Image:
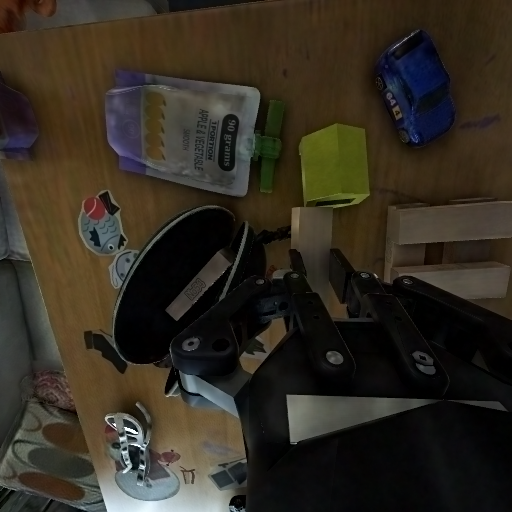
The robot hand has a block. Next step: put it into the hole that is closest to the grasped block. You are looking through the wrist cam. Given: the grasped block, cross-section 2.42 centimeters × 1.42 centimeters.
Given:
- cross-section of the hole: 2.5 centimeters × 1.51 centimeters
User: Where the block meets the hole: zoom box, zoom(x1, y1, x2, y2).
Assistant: zoom(240, 180, 380, 320)
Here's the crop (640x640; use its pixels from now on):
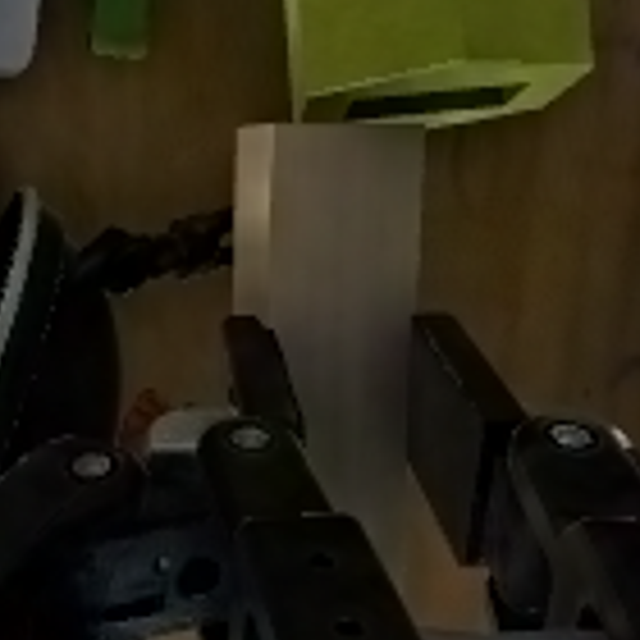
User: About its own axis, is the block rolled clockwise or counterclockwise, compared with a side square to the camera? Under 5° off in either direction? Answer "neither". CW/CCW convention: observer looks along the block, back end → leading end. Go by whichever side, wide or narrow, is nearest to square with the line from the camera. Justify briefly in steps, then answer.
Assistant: Across its leading end, its midline runs from (253, 124) to (401, 125)
Square to the camera, that would run from (247, 126) to (412, 124)
So it's rolled about 26° clockwise
=> clockwise
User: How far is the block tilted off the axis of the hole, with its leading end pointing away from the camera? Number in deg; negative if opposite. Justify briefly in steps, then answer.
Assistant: If it were straight, the block would be seen about 79° from end-on
It's seen about 88° from end-on
Its back end leans 88 - 79 = 9° away from the camera, so its leading end points towards the camera
=> -9
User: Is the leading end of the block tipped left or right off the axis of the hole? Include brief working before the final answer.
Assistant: Leading end at (328, 125)
50 mm back along its center line: (317, 447)
If it were straight, that would be at (351, 456)
The difference has a component of 36.1 px left
At about 6.65 px/mm, that's 36.1 / 6.65 = 5.4 mm
Its back end leans asin(5.4 / 50) = 6° that way, so its leading end points right
=> right
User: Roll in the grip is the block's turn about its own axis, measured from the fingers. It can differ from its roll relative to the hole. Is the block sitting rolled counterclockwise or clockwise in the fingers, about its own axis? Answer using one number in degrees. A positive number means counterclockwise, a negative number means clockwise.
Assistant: -15
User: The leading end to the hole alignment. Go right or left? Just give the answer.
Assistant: right
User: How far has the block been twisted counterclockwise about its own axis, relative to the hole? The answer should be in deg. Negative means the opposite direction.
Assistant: -20
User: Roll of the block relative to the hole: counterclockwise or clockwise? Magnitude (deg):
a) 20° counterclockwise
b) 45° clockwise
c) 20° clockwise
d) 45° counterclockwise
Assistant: c
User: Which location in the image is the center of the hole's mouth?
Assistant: (430, 103)
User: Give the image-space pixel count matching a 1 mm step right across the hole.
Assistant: 7.0
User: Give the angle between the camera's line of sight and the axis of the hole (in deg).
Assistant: 78°
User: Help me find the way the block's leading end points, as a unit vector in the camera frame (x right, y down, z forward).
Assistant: [0.00, -0.99, -0.16]
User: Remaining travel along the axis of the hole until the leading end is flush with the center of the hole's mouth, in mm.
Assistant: 2.7 mm
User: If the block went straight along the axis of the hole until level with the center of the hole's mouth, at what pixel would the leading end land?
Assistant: (327, 107)
